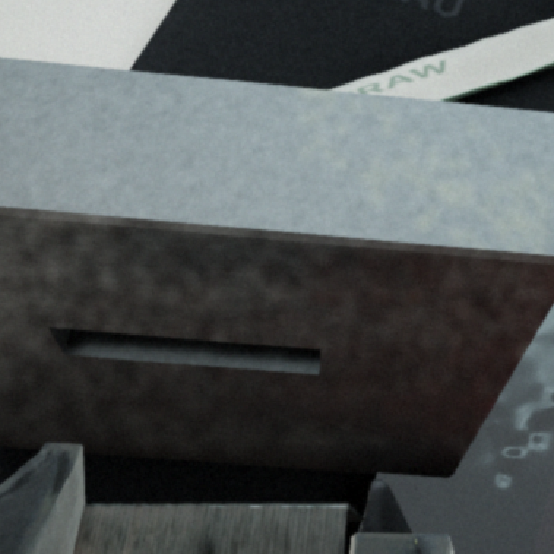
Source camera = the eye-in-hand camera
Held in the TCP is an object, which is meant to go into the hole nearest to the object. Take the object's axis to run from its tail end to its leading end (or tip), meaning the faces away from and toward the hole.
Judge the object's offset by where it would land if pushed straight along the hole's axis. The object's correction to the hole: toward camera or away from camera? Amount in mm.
Away from camera, 21.1 mm.

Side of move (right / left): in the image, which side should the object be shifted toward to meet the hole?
Left

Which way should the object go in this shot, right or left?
It should go left.

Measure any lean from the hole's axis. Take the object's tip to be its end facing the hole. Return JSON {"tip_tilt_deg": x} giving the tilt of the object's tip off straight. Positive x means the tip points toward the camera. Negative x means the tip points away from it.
{"tip_tilt_deg": -2.2}

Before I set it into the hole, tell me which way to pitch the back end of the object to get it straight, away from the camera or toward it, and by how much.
Away from the camera by 2.2°
